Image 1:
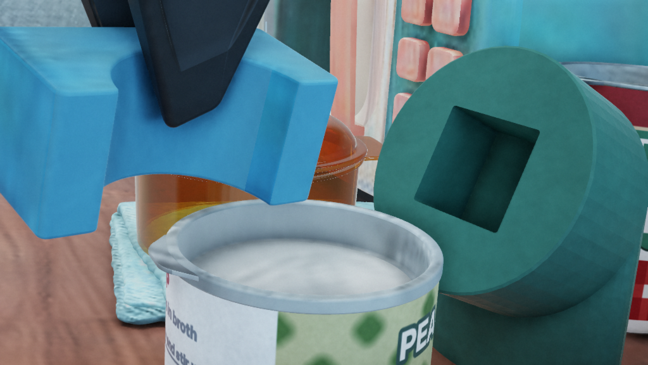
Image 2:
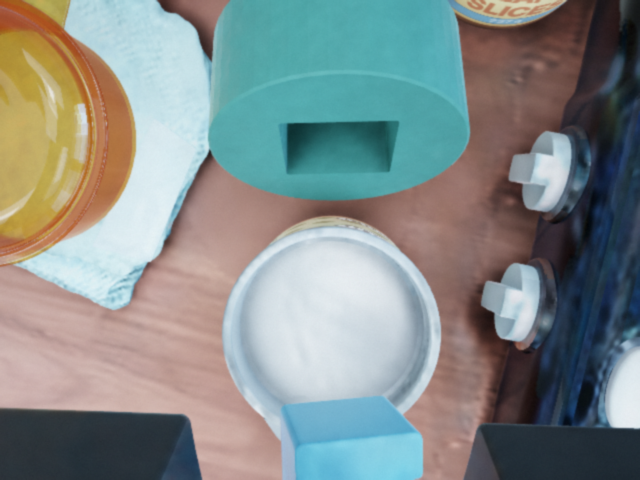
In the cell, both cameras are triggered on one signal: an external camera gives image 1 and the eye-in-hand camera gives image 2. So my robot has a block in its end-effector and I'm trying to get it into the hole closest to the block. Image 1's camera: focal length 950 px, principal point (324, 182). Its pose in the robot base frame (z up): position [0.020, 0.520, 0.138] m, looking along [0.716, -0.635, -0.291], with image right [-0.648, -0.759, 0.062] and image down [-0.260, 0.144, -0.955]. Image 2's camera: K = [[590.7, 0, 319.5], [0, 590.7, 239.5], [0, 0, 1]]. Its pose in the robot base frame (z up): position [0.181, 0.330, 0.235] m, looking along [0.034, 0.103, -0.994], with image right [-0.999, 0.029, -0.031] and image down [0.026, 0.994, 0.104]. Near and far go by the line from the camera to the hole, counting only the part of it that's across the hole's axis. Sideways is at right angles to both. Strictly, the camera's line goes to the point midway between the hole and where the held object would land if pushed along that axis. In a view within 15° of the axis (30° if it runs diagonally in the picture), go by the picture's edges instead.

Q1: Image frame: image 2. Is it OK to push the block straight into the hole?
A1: Not yet. Tilt the block's tail end 23° to the near side, pivoting on its leading end. Roll it 12° counterclockwise, as seen from its tail end. Shift the block 9.7 mm to the near side. Then push it straight in.

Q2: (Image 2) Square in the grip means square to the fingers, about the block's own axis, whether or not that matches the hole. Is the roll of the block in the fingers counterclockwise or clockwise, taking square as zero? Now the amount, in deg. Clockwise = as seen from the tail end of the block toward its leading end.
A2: 12° clockwise
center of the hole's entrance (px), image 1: (474, 166)
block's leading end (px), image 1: (284, 112)
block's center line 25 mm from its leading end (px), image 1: (189, 119)
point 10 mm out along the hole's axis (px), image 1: (453, 155)
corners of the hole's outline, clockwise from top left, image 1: (453, 105), (540, 130), (496, 233), (413, 199)
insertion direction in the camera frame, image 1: [0.66, 0.28, 0.70]
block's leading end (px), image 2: (346, 416)
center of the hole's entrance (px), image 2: (338, 149)
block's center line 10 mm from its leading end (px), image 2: (347, 455)
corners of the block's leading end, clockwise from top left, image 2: (279, 403), (386, 394), (423, 432), (295, 445)
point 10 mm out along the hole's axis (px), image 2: (339, 182)
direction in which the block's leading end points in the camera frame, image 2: [-0.03, -1.00, -0.06]
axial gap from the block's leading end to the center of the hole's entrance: 70.6 mm
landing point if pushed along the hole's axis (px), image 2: (339, 165)
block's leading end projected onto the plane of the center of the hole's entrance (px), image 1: (461, 199)
